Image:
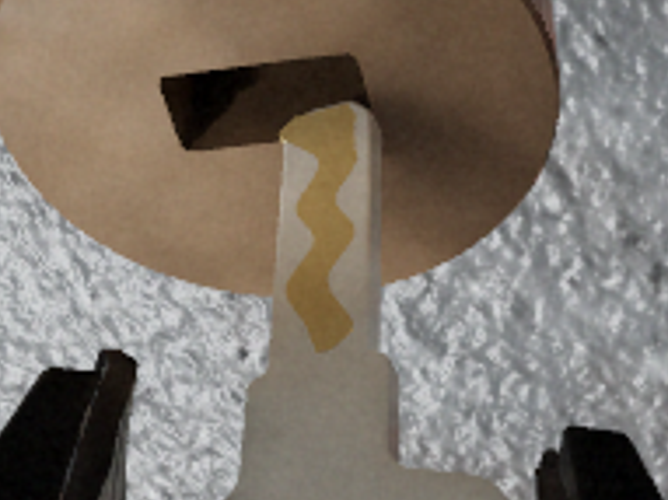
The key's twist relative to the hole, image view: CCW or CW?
CCW
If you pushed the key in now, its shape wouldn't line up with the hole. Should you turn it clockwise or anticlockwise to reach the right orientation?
Turn it clockwise.
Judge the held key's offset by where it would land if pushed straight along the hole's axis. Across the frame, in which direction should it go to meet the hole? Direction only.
left
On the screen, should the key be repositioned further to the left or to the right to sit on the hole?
It should be repositioned further to the left.
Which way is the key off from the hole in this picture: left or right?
right
